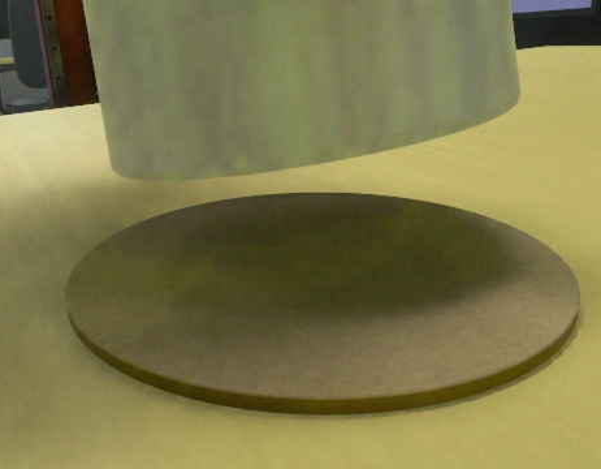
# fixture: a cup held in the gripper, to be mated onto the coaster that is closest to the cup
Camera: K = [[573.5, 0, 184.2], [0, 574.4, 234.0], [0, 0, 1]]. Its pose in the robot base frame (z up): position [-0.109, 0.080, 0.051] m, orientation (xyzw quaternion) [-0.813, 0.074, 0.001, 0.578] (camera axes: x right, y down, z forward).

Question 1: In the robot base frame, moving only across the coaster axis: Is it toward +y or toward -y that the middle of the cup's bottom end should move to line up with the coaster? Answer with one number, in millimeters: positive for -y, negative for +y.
14

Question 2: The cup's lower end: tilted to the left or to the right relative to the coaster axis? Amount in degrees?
right, 7 degrees

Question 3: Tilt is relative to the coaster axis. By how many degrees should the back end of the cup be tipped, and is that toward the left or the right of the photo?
7°, toward the right.

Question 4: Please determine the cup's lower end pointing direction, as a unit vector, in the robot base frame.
[0.10, -0.09, -0.99]

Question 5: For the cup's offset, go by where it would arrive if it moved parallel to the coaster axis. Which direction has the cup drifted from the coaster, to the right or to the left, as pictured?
It has drifted to the right.

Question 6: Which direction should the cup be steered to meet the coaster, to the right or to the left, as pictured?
It should be steered to the left.

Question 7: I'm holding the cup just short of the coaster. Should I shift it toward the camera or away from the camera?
I should shift it toward the camera.

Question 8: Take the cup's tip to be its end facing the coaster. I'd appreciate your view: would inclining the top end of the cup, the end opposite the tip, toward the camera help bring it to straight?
Yes

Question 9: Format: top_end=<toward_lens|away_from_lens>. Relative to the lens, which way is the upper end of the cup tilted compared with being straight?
top_end=away_from_lens

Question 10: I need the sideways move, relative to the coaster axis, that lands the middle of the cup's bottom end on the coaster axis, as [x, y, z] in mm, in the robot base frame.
[-5.1, -14.2, 0.0]
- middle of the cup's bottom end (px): (300, 135)
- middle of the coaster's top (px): (299, 256)
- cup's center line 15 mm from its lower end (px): (290, 67)
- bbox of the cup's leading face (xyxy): [114, 97, 520, 183]
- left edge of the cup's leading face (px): (122, 166)
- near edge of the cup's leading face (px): (299, 169)
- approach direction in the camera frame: [0.09, 0.94, 0.33]
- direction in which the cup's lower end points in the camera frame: [0.19, 0.95, 0.25]
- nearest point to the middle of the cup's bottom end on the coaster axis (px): (297, 149)
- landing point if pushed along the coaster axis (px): (302, 232)
